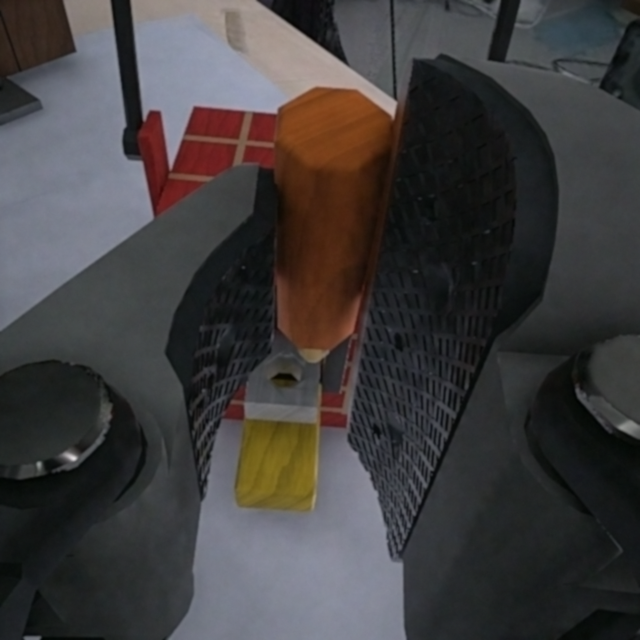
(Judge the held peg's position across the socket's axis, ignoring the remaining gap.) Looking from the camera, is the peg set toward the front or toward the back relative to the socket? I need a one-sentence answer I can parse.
It is set toward the front.
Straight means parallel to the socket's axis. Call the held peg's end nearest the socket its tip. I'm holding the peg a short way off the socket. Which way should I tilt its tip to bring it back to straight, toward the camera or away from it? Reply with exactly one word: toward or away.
toward
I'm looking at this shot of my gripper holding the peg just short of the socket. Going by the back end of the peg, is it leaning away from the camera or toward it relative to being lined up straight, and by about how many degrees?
Toward the camera, 10°
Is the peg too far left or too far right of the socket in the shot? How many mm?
Right, 6 mm
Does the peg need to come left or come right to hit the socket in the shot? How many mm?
Left, 6 mm
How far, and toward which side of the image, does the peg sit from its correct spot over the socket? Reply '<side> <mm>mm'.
right 6mm
